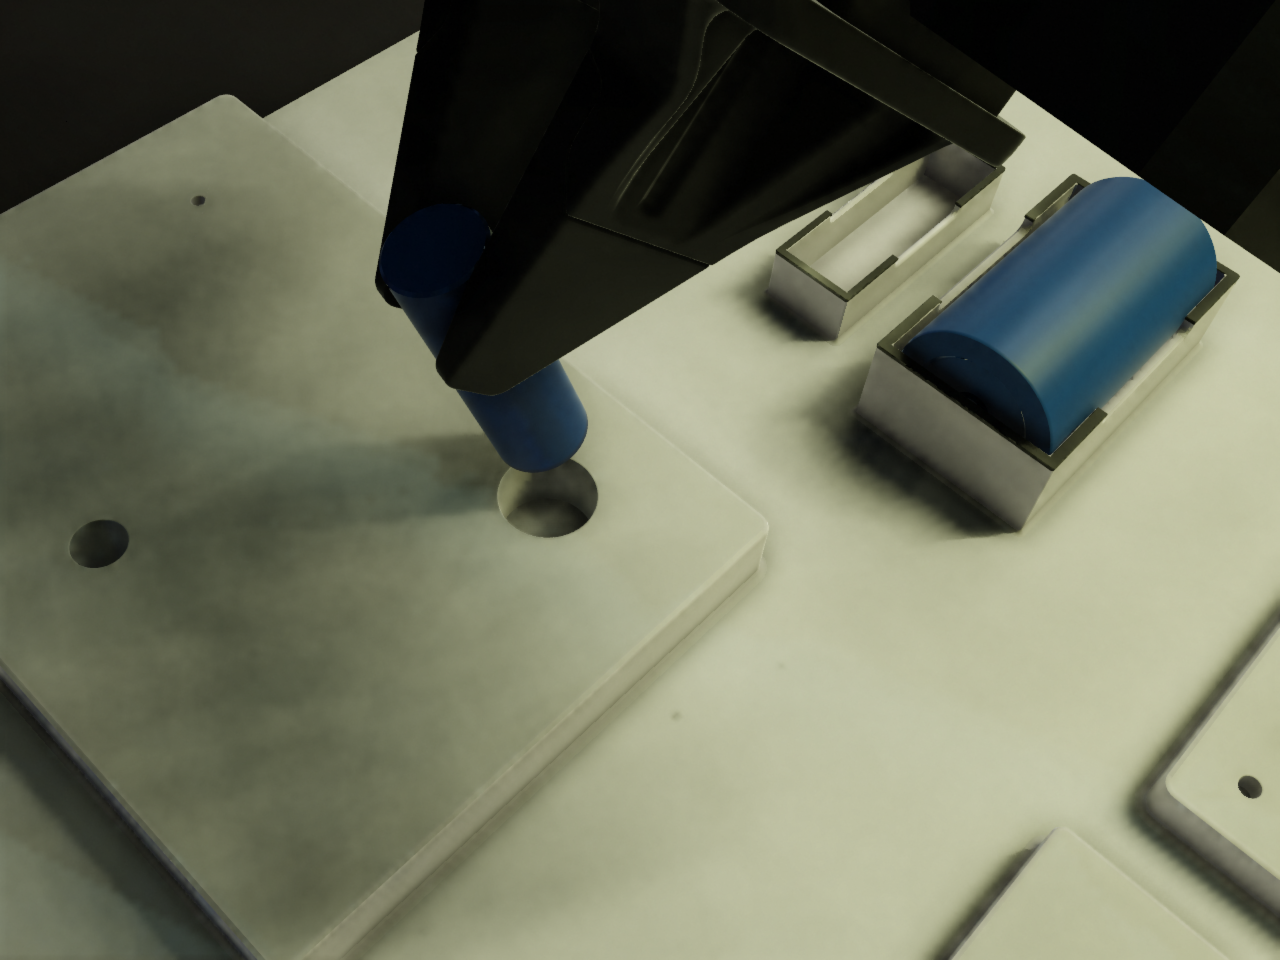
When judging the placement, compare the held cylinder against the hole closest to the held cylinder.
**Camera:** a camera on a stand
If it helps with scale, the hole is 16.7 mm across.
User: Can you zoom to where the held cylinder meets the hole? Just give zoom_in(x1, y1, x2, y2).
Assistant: zoom_in(270, 140, 830, 700)
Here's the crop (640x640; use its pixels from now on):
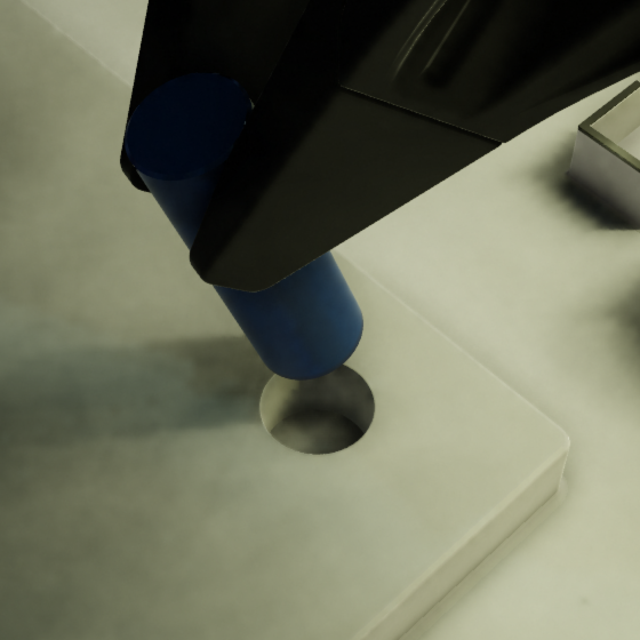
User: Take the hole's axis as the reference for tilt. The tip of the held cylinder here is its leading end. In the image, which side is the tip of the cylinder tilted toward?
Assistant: Right
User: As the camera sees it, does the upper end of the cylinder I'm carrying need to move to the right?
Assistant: Yes
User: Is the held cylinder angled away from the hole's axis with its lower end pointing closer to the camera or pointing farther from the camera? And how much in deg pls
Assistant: 4.5 degrees farther
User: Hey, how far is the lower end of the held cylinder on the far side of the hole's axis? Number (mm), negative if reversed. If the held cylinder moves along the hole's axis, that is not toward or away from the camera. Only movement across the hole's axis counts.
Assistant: +6
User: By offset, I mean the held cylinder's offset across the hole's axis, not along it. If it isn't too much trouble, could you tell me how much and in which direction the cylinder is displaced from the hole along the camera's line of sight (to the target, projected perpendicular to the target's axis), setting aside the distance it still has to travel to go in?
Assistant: 6 mm away from the camera
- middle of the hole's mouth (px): [317, 405]
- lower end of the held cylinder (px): [311, 333]
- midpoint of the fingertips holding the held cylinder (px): [198, 242]
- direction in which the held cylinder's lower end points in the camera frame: [0.24, 0.48, 0.84]
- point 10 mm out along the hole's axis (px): [317, 366]
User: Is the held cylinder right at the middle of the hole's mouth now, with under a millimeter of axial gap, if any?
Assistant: no
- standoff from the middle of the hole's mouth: 10 mm
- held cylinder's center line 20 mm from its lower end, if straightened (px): [311, 245]
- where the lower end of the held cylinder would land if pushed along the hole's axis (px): [310, 371]
